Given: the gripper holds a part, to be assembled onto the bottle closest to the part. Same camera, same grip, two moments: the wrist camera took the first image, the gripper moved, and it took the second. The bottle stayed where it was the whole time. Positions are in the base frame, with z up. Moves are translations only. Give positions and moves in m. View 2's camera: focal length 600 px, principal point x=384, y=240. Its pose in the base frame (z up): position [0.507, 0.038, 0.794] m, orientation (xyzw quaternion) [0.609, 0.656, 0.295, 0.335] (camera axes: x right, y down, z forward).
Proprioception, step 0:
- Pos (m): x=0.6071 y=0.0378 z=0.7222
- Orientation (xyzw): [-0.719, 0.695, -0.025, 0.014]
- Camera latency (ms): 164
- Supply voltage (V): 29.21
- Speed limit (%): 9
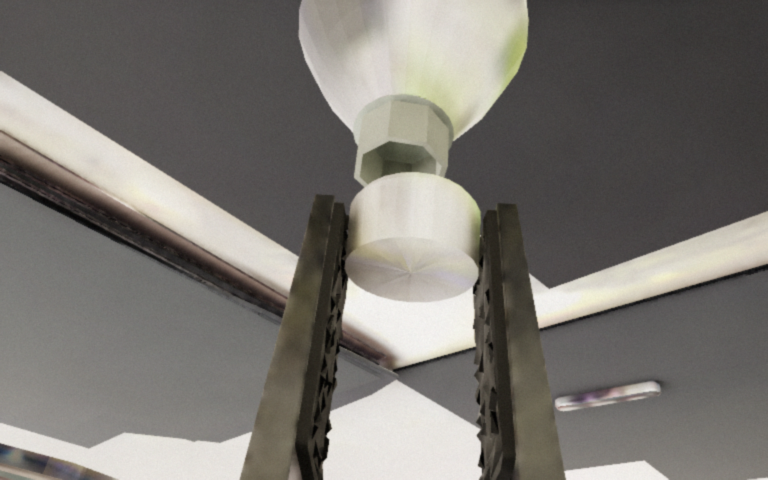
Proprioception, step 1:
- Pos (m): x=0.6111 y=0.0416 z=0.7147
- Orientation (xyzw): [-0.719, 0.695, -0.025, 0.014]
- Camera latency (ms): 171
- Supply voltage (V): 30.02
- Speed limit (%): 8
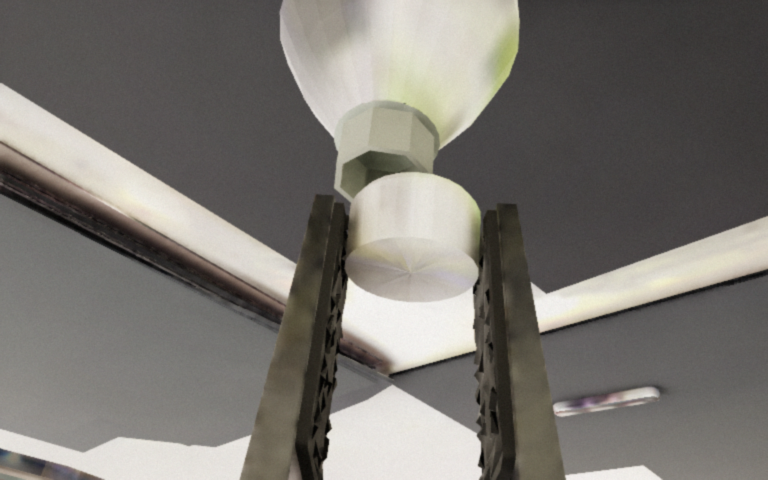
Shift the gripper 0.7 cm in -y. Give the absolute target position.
x=0.6111 y=0.0346 z=0.7147
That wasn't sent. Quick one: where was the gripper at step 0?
x=0.6071 y=0.0378 z=0.7222
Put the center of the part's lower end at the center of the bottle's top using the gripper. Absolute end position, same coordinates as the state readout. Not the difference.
x=0.6112 y=0.0337 z=0.7073
